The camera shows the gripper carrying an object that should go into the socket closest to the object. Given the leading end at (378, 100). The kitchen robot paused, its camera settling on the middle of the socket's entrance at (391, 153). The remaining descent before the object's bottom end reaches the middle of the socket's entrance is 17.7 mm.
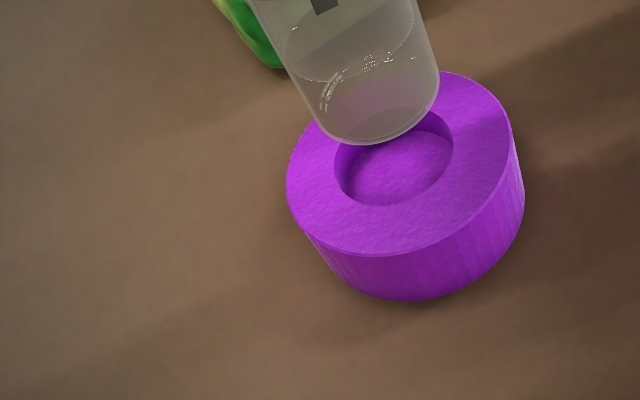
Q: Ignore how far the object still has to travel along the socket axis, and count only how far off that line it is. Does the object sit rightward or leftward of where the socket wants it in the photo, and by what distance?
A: Rightward, 3 mm
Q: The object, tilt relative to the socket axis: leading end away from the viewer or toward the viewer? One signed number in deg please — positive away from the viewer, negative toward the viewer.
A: -0.4
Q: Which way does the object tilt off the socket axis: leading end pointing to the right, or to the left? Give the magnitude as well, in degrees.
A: 0.1° right
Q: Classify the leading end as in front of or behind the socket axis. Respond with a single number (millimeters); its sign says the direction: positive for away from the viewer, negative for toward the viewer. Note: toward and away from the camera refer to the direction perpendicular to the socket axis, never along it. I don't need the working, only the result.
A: 3
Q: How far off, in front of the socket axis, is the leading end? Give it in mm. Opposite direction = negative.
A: -3
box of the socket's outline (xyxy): [333, 107, 452, 205]
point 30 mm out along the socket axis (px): (356, 78)
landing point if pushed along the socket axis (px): (397, 143)
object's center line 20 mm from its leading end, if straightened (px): (353, 43)
